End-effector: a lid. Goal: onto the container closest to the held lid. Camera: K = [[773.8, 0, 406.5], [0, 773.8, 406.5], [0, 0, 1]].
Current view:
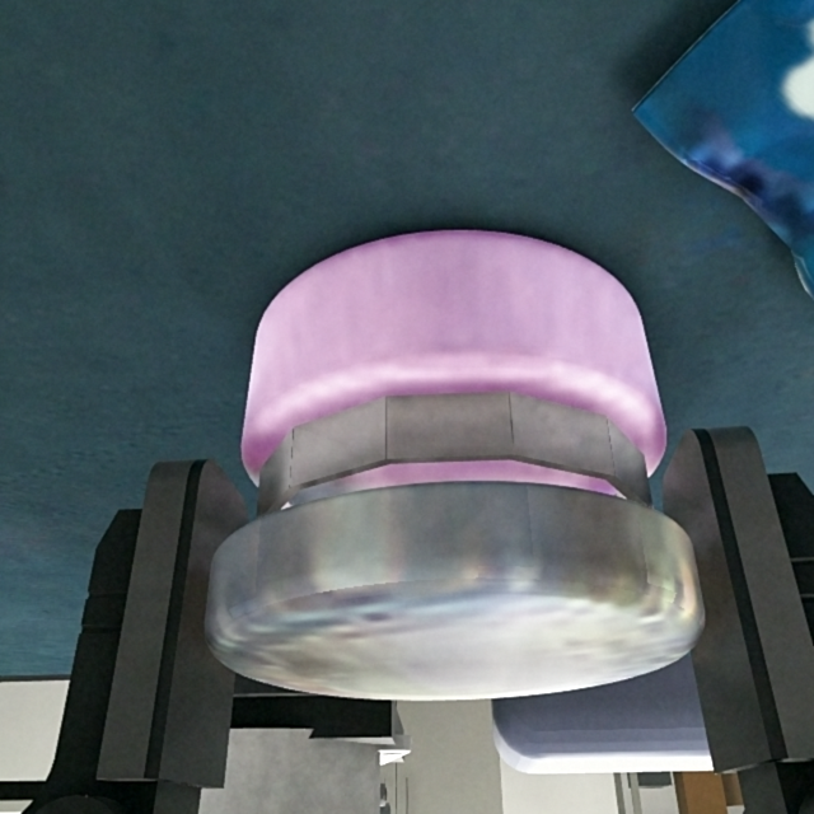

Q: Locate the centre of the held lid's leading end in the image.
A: (450, 575)

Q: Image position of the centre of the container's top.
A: (452, 535)

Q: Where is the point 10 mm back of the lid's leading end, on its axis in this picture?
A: (454, 654)

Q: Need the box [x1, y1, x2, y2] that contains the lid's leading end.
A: [211, 477, 692, 631]

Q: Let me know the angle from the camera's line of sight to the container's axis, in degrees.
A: 71°

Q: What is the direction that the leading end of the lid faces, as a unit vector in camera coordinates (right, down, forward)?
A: [-0.02, -0.87, 0.49]

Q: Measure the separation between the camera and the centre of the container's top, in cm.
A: 11.0 cm

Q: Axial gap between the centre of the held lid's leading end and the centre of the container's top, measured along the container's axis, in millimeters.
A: 7.4 mm

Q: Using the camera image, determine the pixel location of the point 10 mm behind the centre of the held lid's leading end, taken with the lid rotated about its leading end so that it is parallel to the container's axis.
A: (453, 655)

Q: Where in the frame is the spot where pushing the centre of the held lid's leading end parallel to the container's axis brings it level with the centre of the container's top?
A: (448, 520)

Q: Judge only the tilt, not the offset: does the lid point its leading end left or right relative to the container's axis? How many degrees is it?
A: Left, 1°

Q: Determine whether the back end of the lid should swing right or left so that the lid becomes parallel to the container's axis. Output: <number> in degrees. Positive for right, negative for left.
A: -1

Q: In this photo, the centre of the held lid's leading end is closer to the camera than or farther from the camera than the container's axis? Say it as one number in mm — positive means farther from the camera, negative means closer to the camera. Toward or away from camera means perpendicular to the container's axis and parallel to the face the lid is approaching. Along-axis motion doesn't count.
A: -6.1

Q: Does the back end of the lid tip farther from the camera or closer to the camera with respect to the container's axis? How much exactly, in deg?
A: Closer, 1°
